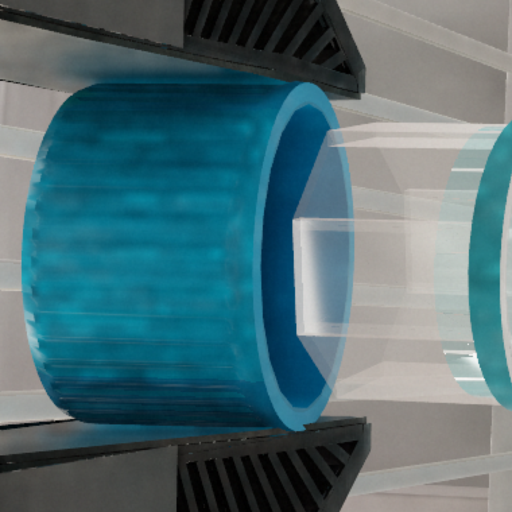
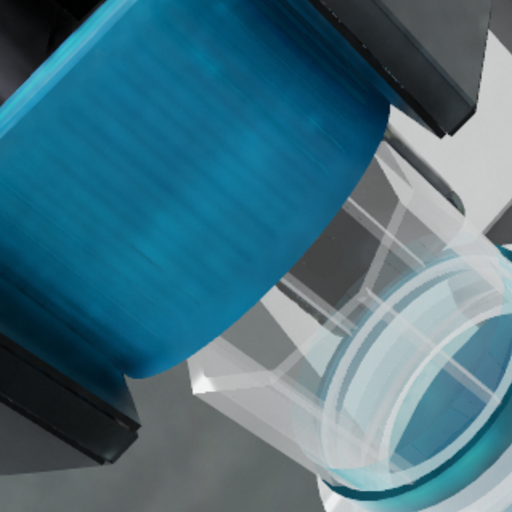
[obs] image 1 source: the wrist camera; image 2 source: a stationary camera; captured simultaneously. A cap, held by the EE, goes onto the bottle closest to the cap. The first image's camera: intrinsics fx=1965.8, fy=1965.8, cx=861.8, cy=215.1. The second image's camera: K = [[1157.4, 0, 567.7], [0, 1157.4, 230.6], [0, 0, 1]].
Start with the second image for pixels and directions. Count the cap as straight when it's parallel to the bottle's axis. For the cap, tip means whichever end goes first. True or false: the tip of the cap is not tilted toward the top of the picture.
True
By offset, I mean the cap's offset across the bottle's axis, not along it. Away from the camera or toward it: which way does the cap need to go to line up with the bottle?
toward
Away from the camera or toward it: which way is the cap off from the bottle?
away
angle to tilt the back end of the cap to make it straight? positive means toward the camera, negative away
+11°
